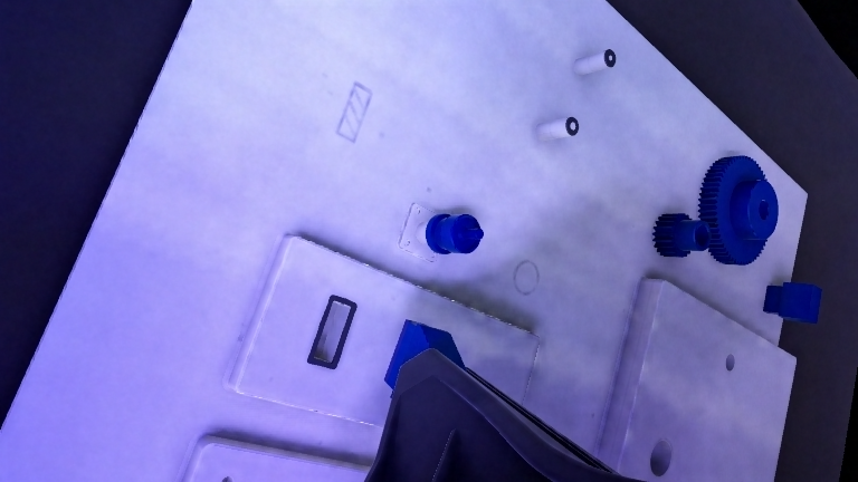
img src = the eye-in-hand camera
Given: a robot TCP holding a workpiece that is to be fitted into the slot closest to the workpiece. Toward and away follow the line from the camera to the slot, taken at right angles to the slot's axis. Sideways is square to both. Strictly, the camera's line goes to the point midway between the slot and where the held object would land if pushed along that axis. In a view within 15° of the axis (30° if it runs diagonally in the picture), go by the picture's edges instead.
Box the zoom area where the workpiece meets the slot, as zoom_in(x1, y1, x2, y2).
zoom_in(280, 230, 460, 410)
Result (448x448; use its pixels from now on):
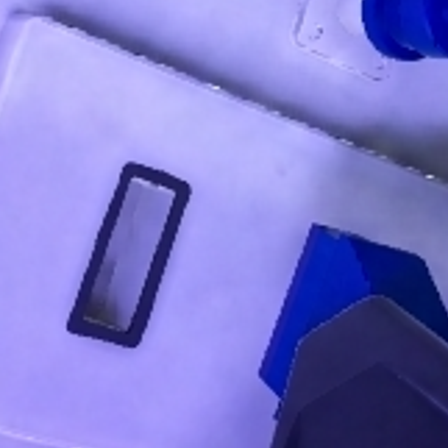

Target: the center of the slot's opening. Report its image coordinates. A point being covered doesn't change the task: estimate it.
[131, 254]

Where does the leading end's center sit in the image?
[310, 305]

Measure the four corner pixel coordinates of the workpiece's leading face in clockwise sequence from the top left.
[312, 222], [362, 235], [307, 386], [256, 375]

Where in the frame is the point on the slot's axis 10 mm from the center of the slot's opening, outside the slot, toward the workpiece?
[166, 265]

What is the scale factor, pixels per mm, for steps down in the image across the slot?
7.8

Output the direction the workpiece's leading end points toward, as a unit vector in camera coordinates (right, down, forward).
[-0.43, -0.17, 0.89]

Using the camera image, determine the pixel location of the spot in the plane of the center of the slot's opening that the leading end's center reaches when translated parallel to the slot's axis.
[168, 261]

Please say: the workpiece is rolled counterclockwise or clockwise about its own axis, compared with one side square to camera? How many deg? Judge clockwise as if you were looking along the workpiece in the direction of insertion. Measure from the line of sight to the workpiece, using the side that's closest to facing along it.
23 degrees counterclockwise

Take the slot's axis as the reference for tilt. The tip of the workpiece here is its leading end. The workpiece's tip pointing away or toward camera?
away

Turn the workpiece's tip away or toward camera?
toward

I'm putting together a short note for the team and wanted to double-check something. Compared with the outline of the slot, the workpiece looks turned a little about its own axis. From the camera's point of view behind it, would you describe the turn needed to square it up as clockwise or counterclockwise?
Clockwise

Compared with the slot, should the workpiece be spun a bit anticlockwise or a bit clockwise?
clockwise

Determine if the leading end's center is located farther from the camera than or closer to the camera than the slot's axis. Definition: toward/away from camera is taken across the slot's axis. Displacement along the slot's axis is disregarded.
Farther

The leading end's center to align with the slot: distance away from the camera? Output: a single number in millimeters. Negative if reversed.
-5.5
